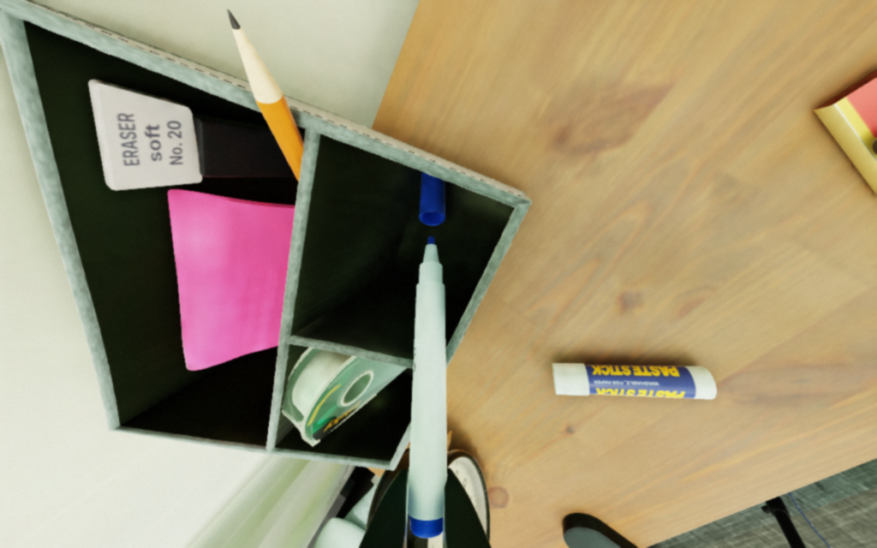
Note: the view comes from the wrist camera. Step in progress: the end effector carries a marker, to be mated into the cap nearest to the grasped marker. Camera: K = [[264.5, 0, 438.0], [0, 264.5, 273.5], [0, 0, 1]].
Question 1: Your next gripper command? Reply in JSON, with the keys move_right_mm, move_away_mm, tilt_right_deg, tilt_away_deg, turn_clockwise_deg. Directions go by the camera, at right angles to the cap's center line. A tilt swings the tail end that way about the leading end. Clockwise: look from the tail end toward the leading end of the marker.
{"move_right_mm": 0.3, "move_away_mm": 0.3, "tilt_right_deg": 0, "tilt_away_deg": 1, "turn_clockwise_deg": 0}
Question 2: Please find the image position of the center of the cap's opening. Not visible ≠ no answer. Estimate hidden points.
x=432, y=218
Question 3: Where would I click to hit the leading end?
x=431, y=237
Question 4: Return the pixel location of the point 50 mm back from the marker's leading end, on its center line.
x=429, y=326
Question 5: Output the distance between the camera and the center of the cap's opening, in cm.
15.6 cm
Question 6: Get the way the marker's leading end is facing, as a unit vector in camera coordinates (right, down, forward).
[0.00, -0.91, 0.40]
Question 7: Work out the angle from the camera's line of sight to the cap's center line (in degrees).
55.7°
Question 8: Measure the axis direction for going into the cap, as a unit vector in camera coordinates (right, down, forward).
[0.01, -0.92, 0.38]
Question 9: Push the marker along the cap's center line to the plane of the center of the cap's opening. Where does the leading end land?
x=431, y=218
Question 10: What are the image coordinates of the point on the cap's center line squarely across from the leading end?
x=431, y=237
